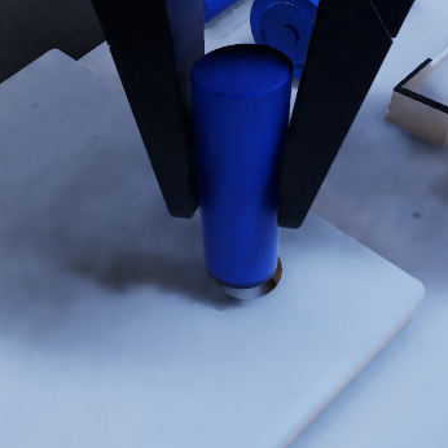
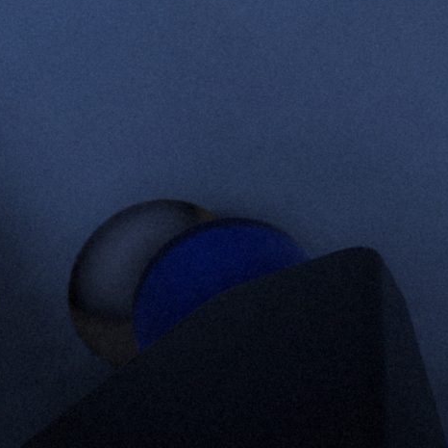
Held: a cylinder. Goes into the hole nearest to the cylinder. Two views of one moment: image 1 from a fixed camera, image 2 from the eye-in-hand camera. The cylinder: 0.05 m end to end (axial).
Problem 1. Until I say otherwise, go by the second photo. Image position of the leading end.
(226, 305)

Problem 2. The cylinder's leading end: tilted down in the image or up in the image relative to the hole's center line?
Up

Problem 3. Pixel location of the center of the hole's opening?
(159, 289)

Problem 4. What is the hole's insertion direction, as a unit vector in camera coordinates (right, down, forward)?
[-0.29, -0.22, 0.93]

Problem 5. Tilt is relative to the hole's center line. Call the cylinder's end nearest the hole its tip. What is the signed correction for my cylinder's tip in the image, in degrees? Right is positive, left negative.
-7°

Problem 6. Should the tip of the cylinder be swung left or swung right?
It should be swung left.

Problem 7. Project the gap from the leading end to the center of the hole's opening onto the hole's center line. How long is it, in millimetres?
9 mm

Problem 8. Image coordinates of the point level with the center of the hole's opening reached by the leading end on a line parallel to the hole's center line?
(195, 272)

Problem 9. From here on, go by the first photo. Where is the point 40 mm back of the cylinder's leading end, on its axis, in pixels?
(240, 118)

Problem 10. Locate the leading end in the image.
(239, 261)

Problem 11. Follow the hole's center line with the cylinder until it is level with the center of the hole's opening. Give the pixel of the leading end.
(240, 279)

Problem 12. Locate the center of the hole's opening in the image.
(245, 267)

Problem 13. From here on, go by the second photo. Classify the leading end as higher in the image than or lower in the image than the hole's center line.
Higher

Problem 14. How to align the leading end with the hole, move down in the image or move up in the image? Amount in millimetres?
Down, 1 mm

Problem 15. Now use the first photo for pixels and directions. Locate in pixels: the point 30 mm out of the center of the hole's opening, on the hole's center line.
(243, 192)
